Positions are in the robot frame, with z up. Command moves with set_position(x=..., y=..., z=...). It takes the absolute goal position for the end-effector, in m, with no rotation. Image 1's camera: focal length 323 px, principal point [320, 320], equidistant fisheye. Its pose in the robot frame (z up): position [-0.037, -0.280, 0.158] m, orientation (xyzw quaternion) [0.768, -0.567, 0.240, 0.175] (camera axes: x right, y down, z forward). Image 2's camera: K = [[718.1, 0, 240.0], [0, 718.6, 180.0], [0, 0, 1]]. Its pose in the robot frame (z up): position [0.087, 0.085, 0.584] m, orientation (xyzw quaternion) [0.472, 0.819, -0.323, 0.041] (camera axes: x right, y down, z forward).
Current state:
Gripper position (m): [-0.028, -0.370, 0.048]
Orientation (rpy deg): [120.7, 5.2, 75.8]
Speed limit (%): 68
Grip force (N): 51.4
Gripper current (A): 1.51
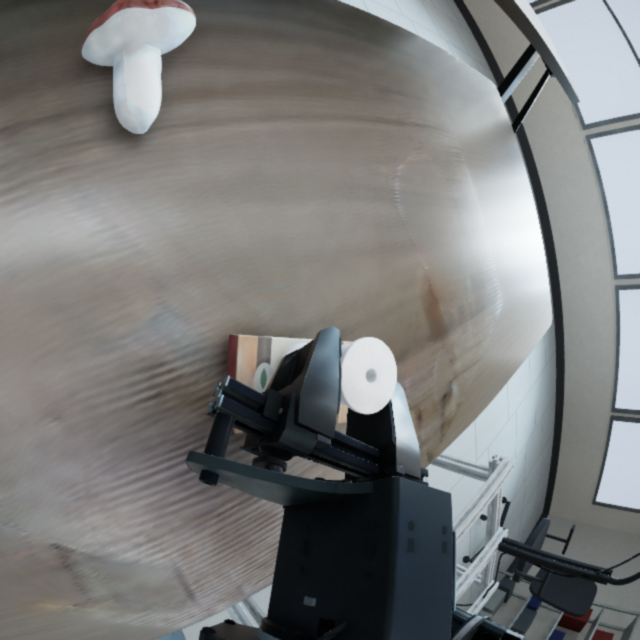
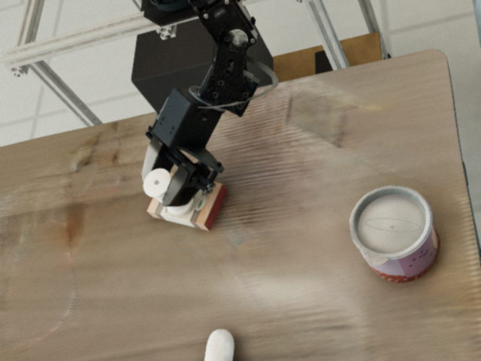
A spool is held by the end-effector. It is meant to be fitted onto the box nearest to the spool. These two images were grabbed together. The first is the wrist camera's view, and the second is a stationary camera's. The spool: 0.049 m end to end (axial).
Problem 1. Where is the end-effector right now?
[-0.028, -0.370, 0.048]
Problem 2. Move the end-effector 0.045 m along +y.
set_position(x=-0.028, y=-0.325, z=0.048)
